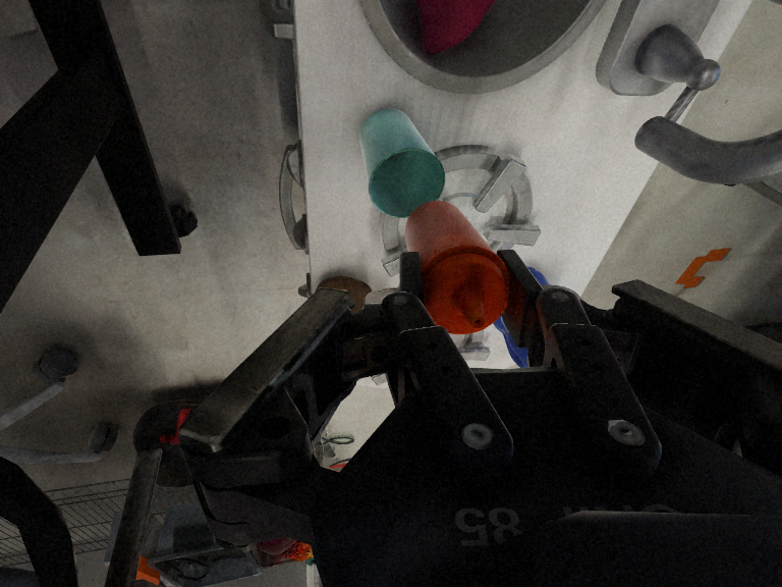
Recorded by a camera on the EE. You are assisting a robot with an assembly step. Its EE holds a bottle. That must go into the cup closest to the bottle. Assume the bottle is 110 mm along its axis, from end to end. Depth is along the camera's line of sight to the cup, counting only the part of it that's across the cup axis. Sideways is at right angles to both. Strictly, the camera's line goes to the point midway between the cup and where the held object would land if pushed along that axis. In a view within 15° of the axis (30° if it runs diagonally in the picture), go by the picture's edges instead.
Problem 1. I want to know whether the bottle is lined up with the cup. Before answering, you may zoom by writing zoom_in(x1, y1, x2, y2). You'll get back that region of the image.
zoom_in(220, 127, 680, 587)
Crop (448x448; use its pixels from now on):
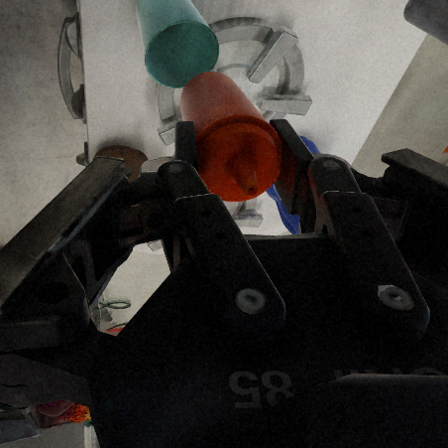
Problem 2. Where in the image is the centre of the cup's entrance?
(182, 56)
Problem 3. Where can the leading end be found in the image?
(209, 101)
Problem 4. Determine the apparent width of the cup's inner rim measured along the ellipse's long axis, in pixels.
73 px
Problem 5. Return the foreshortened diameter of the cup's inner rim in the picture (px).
61 px
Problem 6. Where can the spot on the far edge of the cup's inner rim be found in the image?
(194, 83)
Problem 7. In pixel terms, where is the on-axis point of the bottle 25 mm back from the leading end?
(215, 114)
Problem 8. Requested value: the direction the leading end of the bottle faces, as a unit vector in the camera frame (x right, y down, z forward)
[-0.02, -0.40, 0.92]
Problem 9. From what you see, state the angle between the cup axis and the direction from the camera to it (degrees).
34.3°
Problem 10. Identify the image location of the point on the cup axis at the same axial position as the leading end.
(199, 97)
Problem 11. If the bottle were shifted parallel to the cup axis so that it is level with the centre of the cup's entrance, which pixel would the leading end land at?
(192, 60)
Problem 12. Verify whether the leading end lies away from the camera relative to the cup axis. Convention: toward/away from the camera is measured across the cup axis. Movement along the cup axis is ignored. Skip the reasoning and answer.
yes
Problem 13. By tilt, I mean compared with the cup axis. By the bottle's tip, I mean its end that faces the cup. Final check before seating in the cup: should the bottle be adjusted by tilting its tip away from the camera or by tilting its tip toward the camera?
It should be adjusted by tilting its tip 24.5° toward the camera.
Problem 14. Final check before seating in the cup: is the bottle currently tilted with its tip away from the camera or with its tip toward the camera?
It is tilted with its tip 24.5° away from the camera.
